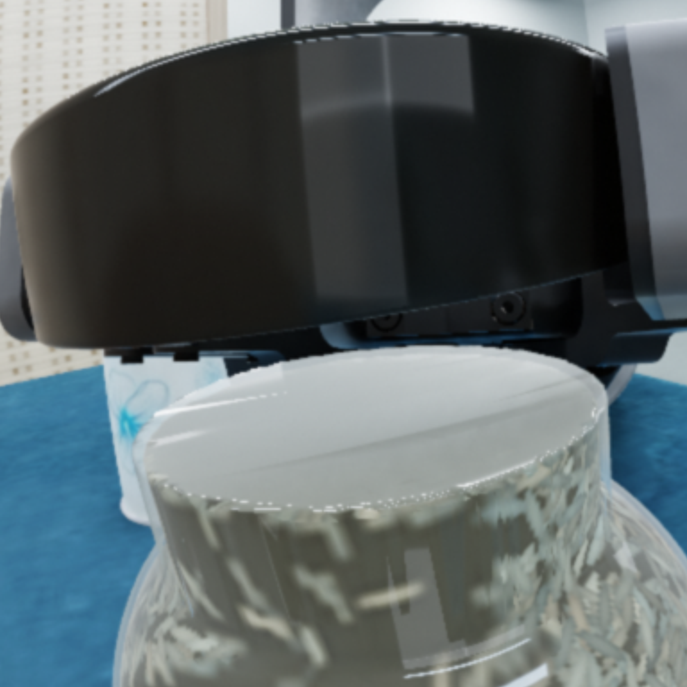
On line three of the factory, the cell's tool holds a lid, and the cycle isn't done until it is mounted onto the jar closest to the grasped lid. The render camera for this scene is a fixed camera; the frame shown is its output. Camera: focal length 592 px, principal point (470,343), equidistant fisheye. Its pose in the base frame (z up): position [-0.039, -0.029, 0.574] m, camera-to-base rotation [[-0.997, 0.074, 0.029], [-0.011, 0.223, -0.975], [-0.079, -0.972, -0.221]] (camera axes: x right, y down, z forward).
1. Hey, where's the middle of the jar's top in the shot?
(364,396)

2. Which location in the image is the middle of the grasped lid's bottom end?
(335,272)

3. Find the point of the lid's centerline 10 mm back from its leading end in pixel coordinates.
(324,182)

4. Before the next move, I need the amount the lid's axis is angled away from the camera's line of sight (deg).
85

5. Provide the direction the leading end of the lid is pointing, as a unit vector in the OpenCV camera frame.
[0.10, 0.97, 0.23]

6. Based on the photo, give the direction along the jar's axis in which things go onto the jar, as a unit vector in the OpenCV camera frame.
[0.08, 0.97, 0.22]

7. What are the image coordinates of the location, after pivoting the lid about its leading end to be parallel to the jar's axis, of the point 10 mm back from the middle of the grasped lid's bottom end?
(327,182)

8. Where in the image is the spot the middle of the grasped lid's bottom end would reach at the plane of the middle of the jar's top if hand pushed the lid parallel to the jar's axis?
(352,408)

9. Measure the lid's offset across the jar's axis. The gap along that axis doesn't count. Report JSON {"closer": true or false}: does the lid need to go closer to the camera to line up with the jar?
{"closer": false}

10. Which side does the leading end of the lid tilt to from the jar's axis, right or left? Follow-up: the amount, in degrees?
2° right

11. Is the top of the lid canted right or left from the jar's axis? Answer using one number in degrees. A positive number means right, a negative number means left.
-2

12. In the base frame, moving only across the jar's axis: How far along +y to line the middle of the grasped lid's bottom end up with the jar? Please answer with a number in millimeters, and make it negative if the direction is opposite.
-4.1

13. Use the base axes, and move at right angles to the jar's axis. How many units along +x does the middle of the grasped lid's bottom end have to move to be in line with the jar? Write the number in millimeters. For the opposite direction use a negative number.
-0.6

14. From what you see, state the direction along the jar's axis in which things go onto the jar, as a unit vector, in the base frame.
[0.00, 0.00, -1.00]

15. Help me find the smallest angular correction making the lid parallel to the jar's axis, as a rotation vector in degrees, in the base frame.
[1, -1, 0]

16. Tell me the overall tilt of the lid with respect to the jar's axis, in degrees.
2
